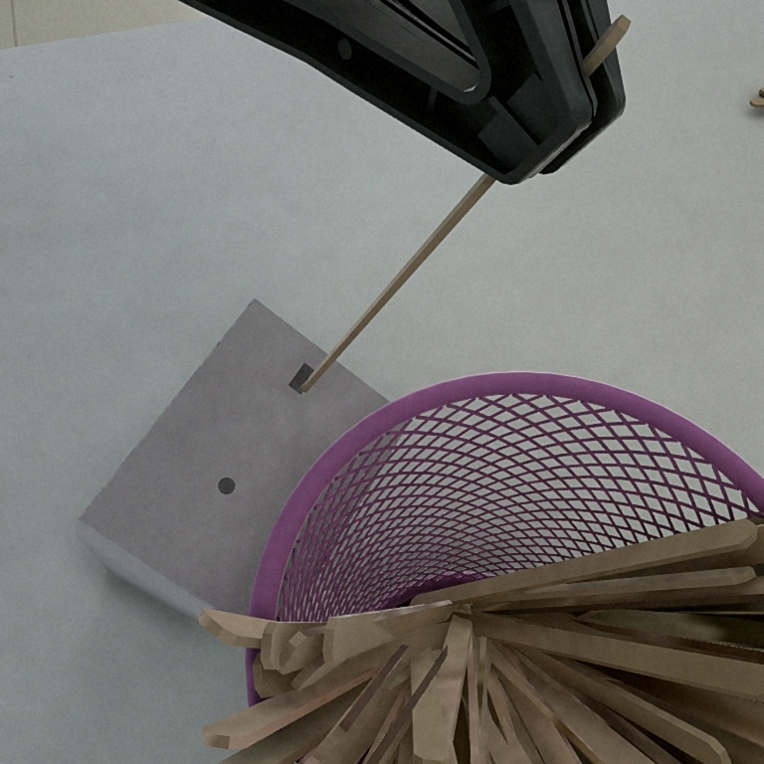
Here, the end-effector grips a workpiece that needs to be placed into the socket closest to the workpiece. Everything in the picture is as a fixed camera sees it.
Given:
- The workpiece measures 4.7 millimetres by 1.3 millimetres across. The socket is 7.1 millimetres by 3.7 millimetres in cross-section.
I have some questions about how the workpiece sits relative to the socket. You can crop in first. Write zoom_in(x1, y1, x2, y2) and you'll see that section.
zoom_in(250, 310, 350, 410)
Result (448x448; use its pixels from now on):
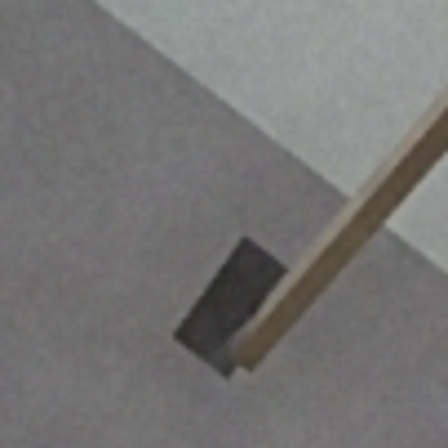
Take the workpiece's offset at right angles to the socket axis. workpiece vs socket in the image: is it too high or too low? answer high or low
low
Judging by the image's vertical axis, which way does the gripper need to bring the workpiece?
Up
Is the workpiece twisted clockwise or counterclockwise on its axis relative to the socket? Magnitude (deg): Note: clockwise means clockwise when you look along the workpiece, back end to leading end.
counterclockwise, 2°
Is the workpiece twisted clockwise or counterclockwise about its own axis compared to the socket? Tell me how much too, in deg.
counterclockwise, 2°
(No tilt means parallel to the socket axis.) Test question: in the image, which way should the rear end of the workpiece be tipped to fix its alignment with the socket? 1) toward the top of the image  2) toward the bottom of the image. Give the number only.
2
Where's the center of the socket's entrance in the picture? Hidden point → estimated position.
[236, 306]
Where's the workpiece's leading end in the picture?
[252, 342]
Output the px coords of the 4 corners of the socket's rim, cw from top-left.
[244, 234], [299, 277], [228, 380], [171, 337]
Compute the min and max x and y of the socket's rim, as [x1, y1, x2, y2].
[171, 234, 299, 380]
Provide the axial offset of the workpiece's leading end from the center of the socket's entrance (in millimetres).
2 mm
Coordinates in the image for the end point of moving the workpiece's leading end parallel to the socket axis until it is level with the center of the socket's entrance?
[238, 353]
